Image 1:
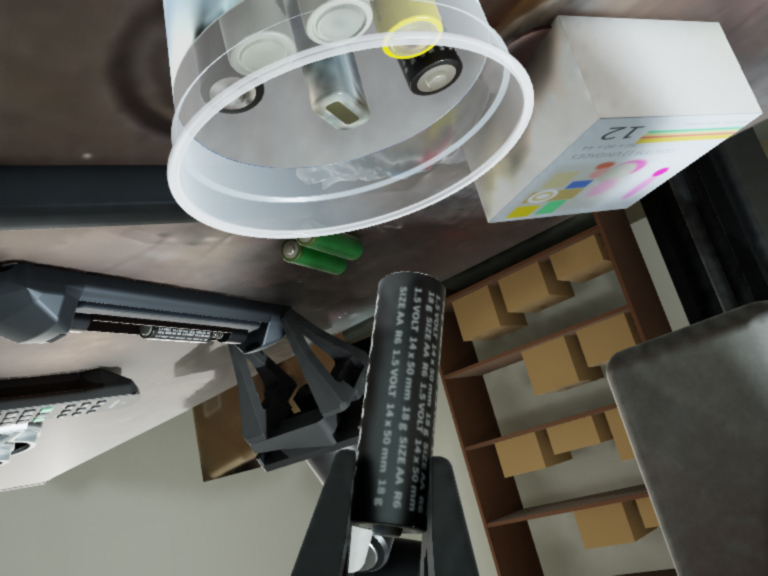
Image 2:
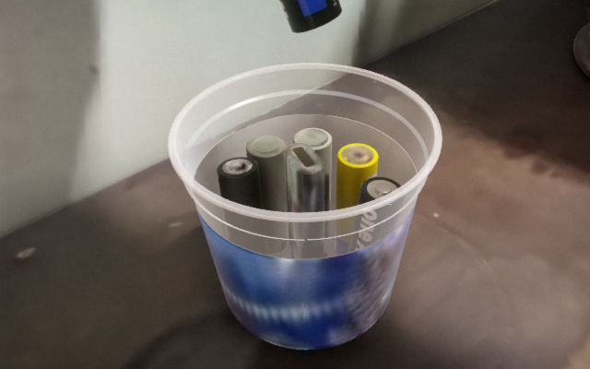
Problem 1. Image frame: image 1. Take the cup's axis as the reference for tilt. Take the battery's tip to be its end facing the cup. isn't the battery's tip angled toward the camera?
no

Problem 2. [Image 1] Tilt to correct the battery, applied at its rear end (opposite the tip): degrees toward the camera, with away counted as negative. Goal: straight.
-12.1°

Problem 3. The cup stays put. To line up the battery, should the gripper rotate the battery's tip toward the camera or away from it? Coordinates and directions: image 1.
Rotate the tip 12.1° toward the camera.

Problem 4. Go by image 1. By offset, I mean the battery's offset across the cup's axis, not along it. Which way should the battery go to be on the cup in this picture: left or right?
left

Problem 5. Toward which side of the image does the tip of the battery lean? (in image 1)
Right

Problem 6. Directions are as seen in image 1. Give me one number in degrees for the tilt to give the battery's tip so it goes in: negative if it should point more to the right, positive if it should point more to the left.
+19.8°

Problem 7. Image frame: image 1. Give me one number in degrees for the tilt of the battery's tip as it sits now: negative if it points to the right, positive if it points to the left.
-19.8°
